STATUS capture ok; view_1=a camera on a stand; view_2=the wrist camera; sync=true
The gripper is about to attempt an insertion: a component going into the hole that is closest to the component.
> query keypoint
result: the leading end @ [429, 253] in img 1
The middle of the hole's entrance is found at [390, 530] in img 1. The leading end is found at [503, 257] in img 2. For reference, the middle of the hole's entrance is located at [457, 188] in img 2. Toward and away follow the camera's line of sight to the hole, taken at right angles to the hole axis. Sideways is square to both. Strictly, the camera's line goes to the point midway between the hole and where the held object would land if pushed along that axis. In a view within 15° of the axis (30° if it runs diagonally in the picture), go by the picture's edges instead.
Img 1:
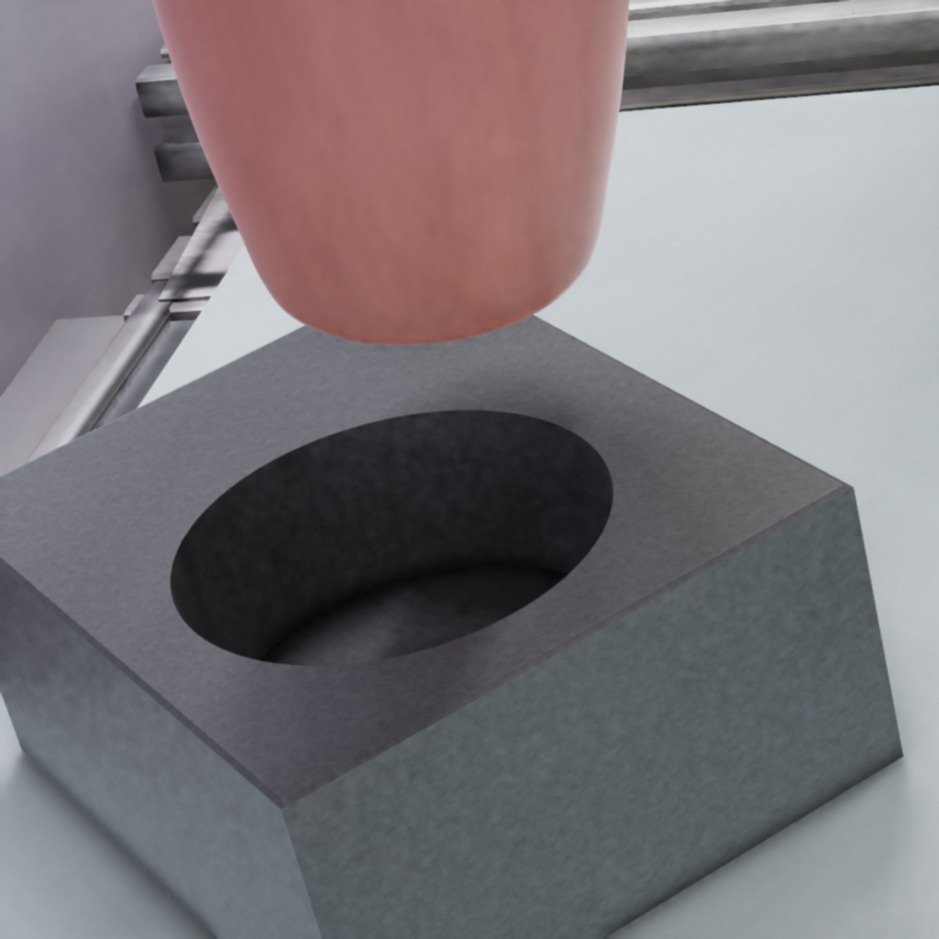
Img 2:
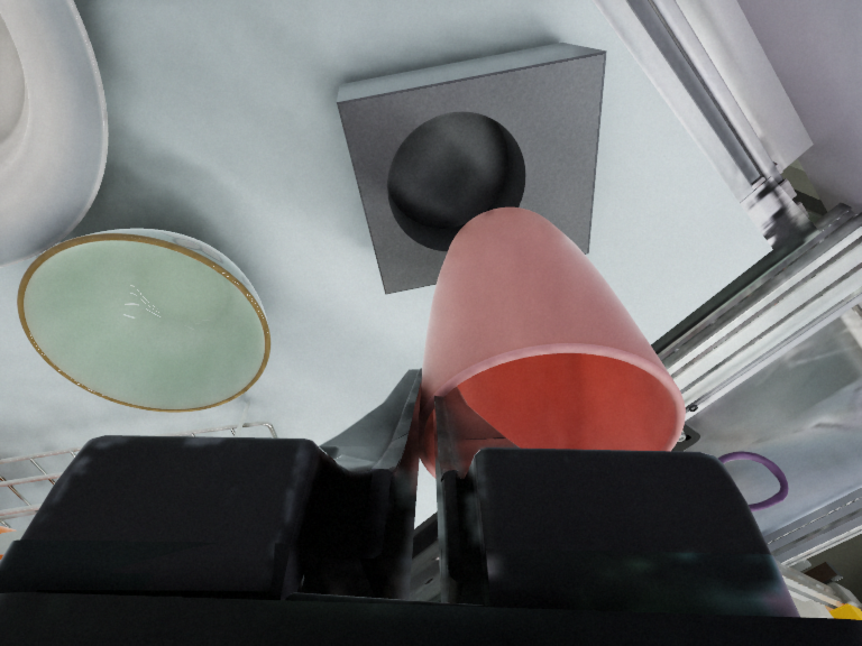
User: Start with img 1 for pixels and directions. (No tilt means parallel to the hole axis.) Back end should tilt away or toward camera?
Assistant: away
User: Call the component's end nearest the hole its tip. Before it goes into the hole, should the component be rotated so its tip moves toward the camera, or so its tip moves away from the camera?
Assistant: It should be rotated so its tip moves toward the camera.
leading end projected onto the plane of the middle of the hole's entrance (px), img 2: [486, 228]
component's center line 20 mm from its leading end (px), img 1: [415, 146]
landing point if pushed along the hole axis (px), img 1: [475, 434]
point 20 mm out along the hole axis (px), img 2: [465, 202]
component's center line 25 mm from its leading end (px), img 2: [510, 287]
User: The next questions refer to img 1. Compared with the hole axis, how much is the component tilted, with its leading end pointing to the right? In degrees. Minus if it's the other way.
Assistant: -5.3
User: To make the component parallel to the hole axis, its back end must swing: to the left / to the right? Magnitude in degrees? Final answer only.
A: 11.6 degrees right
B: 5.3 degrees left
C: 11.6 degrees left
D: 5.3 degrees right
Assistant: B
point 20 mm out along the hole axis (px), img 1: [360, 423]
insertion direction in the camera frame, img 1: [0.22, 0.84, 0.50]
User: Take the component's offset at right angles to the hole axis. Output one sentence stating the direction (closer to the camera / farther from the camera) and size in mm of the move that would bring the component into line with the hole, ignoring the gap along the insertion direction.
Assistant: Move it 23 mm closer to the camera.
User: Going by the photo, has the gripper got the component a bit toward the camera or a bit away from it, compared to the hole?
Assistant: A bit away from the camera, 23 mm.
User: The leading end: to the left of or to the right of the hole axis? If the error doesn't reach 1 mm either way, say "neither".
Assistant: right
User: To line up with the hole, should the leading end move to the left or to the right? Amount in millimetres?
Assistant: 17 mm left
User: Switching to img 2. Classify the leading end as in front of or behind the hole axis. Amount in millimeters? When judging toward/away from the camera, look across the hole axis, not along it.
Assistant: 29 mm behind
